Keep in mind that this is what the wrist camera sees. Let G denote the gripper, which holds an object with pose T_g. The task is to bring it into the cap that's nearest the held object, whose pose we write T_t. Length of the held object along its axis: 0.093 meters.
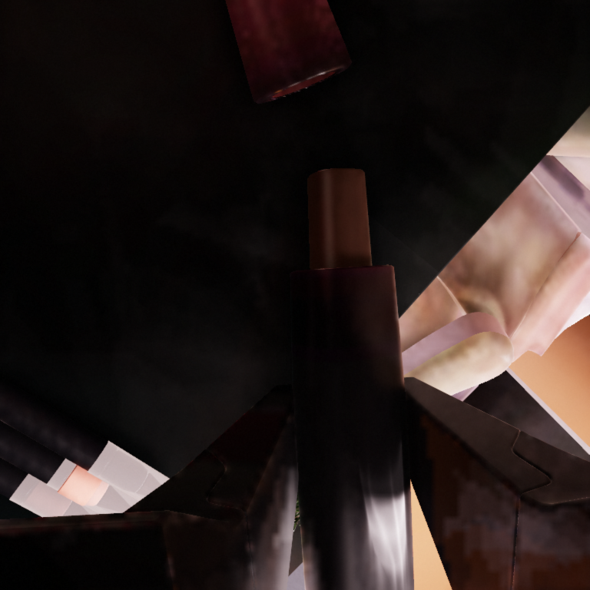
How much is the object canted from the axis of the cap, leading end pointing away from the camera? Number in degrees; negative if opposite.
+17

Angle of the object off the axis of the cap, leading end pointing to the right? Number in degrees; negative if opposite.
+15

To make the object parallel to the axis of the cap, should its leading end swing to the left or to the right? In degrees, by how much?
Left, 15°
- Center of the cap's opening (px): [303, 85]
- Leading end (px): [335, 173]
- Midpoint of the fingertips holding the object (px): [338, 404]
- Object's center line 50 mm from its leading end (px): [350, 416]
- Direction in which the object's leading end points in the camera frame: [-0.06, -1.00, -0.04]
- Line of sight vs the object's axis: 79°
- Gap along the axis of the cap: 18 mm
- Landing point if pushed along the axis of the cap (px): [306, 85]
